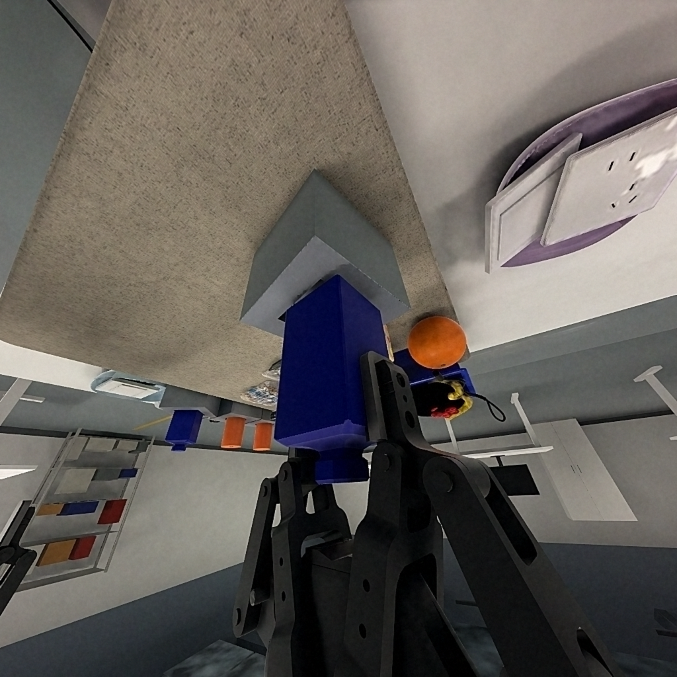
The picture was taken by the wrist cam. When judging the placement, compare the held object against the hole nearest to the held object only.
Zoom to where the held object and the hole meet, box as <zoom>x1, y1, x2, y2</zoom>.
<zoom>170, 150, 590, 570</zoom>
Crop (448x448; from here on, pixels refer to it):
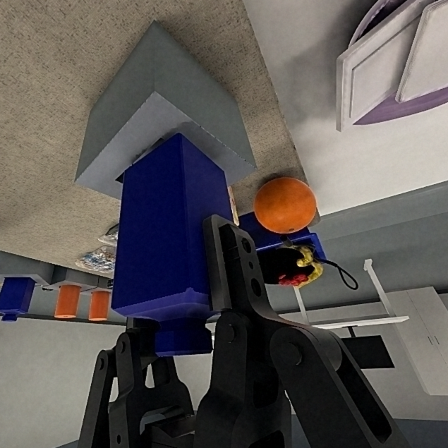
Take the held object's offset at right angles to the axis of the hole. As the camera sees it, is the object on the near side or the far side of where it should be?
the near side
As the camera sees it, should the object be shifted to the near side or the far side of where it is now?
the far side
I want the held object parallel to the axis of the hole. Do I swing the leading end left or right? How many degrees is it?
0°
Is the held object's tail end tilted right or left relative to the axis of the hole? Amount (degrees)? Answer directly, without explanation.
0°
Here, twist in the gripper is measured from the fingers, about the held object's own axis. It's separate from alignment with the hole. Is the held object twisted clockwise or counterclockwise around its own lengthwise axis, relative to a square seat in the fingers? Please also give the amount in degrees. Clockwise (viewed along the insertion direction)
6° clockwise
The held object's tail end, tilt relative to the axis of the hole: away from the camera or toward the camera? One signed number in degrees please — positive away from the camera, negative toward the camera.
0
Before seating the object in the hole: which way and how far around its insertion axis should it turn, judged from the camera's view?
counterclockwise 6°
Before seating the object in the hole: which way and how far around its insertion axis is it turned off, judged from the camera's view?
clockwise 6°
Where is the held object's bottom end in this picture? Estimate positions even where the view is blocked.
(175, 170)
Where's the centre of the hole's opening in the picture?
(166, 176)
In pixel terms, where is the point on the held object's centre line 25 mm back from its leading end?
(177, 205)
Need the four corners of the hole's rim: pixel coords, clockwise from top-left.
(114, 179), (160, 136), (217, 172), (169, 203)
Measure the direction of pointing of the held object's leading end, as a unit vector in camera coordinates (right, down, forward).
[-0.05, -0.84, 0.55]
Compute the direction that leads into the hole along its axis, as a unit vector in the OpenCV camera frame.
[-0.06, -0.84, 0.54]
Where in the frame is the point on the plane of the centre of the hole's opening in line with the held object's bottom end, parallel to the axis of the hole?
(174, 162)
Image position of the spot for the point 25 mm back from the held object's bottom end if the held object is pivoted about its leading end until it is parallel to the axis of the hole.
(177, 205)
